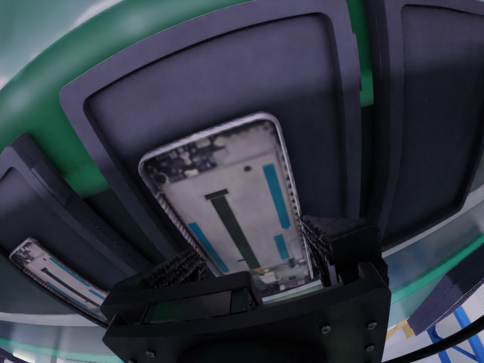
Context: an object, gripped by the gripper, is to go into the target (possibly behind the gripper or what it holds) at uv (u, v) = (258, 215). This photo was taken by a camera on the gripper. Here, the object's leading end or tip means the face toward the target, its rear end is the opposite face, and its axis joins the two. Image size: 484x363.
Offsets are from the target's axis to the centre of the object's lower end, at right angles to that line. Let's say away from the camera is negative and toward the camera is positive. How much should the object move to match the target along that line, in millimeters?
+10.1 mm
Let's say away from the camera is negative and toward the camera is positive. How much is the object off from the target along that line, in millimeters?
-10.1 mm
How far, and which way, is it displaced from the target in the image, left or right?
9.5 mm left
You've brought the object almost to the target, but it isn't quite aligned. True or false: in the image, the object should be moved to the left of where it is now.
False
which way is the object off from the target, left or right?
left
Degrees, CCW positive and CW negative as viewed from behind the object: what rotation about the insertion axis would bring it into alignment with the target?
-1.9°
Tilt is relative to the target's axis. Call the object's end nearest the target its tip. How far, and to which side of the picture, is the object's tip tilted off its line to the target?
3.5° to the right
